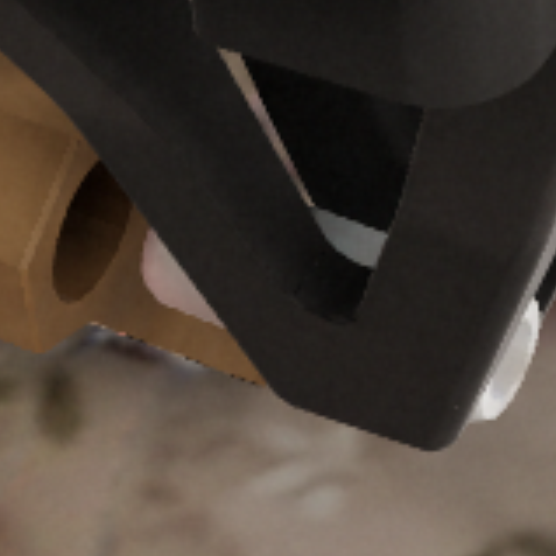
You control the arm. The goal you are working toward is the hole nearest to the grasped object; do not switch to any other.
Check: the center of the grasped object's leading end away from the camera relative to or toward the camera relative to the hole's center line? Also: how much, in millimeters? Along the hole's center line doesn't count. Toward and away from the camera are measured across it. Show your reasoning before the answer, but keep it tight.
Leading end at (172, 230), hole at (94, 226)
Gap along the axis ≈ 6.5 mm
Pushed straight in, it lands at (97, 202)
Its miss has a component of 5.4 px toward the camera
Scale that way ≈ 5.01 px/mm
Offset = 5.4 / 5.01 = 1.1 mm
Answer: Toward, 1.1 mm
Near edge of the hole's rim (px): (64, 215)
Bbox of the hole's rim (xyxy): [52, 149, 134, 303]
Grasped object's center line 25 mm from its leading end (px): (470, 344)
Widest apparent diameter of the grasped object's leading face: 143 px
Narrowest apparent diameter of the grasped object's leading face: 52 px
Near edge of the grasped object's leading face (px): (147, 220)
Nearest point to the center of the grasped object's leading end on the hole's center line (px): (168, 254)
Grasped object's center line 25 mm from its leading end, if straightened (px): (471, 342)
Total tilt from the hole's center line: 0°
